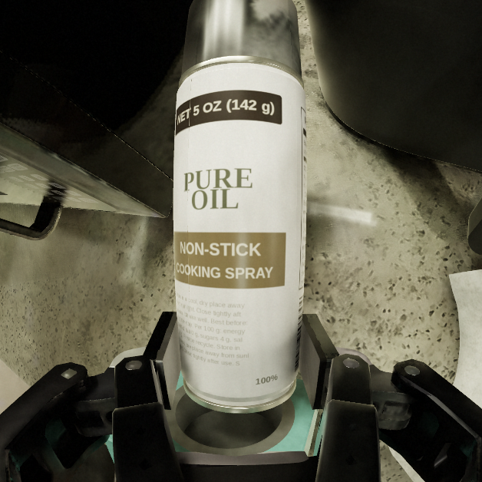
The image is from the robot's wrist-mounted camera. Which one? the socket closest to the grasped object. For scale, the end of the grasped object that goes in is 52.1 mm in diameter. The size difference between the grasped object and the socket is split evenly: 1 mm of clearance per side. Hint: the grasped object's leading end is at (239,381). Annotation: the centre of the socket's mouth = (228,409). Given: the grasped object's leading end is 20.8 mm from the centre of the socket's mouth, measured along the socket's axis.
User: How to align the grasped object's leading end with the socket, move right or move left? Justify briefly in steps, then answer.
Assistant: Leading end at (239,381), socket at (228,409)
Gap along the axis ≈ 20.8 mm
Pushed straight in, it lands at (240,414)
Its miss has a component of 11.3 px right
Scale that way ≈ 2.01 px/mm
Offset = 11.3 / 2.01 = 5.6 mm
So: Left
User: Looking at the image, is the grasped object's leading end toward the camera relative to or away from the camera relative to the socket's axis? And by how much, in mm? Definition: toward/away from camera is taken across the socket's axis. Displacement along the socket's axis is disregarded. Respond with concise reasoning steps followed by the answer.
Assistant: Leading end at (239,381), socket at (228,409)
Gap along the axis ≈ 20.8 mm
Pushed straight in, it lands at (240,414)
Its miss has a component of 5.8 px toward the camera
Scale that way ≈ 1.3 px/mm
Offset = 5.8 / 1.3 = 4.5 mm
So: 4.5 mm toward
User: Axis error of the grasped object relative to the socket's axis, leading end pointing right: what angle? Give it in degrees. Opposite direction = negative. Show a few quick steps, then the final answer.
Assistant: Leading end at (239,381)
50 mm back along its center line: (239,271)
If it were straight, that would be at (238,274)
The difference has a component of 1.5 px right
At about 2.53 px/mm, that's 1.5 / 2.53 = 0.6 mm
Its tail end leans asin(0.6 / 50) = 1° that way, so its leading end points left
So: -1
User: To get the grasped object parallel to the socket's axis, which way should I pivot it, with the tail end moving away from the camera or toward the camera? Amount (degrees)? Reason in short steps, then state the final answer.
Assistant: If it were straight, the grasped object would be seen about 54° from end-on
It's seen about 60° from end-on
Its tail end leans 60 - 54 = 6° away from the camera, so its leading end points toward the camera
So: 6° toward
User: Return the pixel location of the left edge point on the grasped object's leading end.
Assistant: (184,381)
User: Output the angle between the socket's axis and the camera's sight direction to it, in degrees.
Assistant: 49
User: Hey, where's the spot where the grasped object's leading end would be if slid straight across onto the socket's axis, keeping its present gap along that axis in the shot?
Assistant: (227,375)
